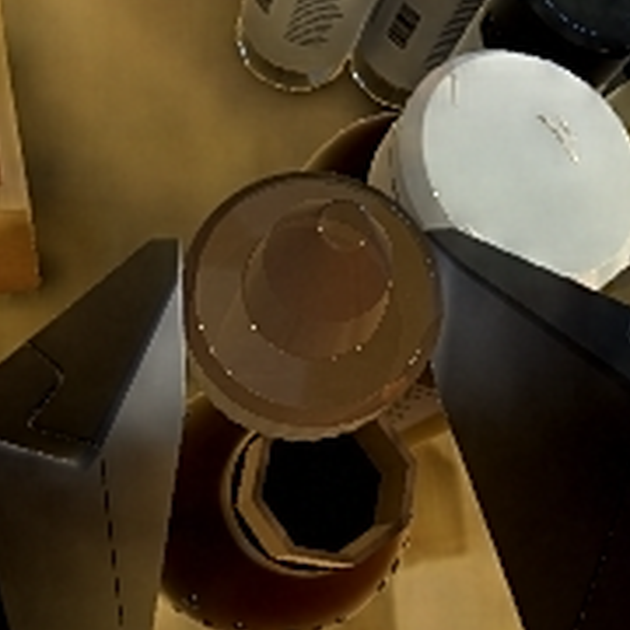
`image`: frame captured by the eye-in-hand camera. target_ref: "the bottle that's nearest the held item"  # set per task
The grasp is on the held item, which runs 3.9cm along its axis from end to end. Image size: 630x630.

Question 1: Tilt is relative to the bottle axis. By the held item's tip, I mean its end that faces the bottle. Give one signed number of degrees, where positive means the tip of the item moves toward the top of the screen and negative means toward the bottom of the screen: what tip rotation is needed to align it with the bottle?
-4

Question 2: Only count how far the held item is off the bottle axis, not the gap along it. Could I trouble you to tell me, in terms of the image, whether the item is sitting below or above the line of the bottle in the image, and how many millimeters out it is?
Above, 18.6 mm

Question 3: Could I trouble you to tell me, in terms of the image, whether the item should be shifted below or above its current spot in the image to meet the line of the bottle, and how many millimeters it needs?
Below, 18.6 mm

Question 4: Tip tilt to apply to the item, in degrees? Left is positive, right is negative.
+8°

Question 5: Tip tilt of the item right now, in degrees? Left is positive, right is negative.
-8°

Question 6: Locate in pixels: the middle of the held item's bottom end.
(300, 324)

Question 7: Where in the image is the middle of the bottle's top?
(337, 481)

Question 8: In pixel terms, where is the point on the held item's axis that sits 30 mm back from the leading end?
(330, 254)

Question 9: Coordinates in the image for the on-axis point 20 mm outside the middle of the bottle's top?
(381, 461)

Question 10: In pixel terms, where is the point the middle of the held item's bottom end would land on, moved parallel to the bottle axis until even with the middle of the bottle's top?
(274, 356)

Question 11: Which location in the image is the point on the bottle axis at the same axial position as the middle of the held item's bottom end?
(373, 465)
